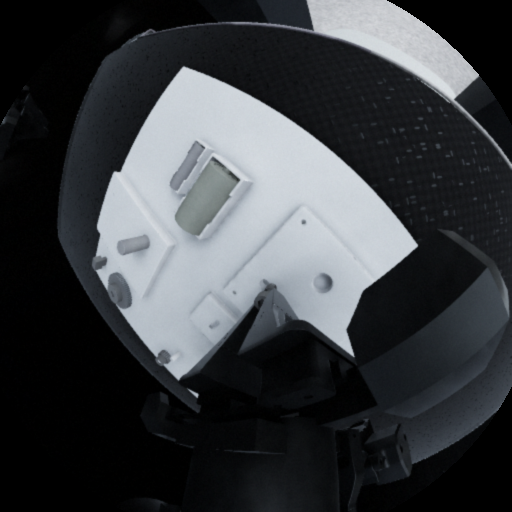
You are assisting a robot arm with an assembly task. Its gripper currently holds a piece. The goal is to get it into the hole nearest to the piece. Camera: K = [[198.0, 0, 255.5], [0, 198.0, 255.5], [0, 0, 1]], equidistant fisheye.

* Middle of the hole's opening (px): (264, 284)
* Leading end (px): (271, 287)
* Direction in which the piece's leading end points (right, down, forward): [0.29, -0.26, 0.92]
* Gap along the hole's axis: 9.5 mm
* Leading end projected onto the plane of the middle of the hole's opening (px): (275, 283)
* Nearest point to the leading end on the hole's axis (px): (260, 288)
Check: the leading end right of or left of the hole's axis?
Right
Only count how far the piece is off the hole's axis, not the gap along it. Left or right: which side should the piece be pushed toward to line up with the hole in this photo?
left
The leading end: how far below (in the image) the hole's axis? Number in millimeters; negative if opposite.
-2.3
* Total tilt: 4°
